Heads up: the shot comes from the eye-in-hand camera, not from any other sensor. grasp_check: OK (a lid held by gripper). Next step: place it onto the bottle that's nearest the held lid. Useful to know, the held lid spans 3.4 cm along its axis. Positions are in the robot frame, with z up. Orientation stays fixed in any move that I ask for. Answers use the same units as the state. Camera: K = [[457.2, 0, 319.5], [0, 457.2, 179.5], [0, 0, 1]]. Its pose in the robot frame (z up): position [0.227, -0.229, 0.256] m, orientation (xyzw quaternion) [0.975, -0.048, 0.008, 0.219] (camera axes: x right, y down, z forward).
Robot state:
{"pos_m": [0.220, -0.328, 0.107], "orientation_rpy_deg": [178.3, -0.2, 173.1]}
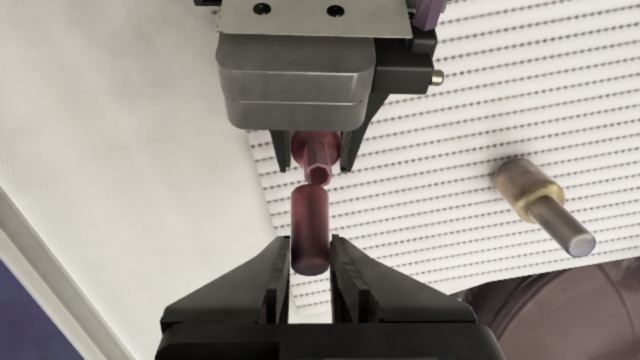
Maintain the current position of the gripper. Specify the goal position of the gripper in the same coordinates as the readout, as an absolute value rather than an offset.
[0.220, -0.328, 0.107]
